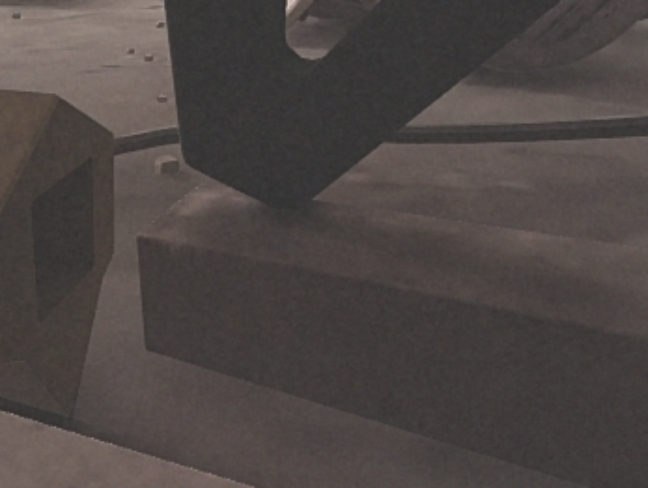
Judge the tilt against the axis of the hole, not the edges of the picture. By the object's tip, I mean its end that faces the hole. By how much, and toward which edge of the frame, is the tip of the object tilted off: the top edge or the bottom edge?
2° toward the top edge
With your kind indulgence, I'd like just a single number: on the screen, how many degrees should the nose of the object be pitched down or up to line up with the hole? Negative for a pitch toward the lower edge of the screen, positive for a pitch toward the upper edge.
-2°
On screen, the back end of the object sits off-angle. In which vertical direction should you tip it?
Up
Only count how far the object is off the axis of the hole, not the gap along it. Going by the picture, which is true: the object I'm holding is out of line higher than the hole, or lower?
lower
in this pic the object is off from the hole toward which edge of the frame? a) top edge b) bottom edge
b
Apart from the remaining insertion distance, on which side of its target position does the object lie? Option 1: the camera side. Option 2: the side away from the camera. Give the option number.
2
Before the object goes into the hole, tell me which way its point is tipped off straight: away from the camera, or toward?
Away
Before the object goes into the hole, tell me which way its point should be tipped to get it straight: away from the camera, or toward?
Toward
